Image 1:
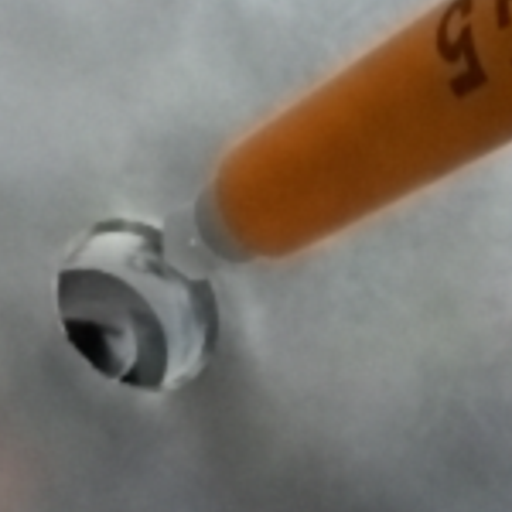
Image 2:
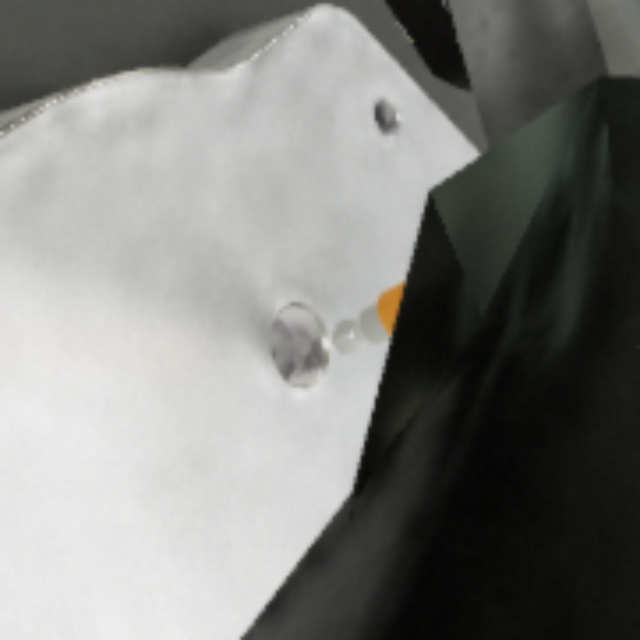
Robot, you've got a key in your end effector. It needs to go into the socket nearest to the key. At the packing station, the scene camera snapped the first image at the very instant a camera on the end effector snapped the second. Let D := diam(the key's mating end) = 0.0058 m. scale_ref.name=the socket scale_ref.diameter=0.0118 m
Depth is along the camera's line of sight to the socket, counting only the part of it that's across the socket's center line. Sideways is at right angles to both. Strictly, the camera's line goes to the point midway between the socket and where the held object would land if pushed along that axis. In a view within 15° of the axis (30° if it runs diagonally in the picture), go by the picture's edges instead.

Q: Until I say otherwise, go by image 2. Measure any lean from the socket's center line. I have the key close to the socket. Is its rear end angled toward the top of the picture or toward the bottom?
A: Top

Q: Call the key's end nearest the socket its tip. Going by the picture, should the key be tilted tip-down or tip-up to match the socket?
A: tip-up

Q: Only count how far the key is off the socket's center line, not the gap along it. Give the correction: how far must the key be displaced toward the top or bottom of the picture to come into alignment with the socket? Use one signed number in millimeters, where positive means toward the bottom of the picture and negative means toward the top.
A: -0.6 mm

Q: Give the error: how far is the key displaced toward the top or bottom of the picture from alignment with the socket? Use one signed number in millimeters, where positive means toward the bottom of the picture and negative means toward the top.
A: +0.6 mm
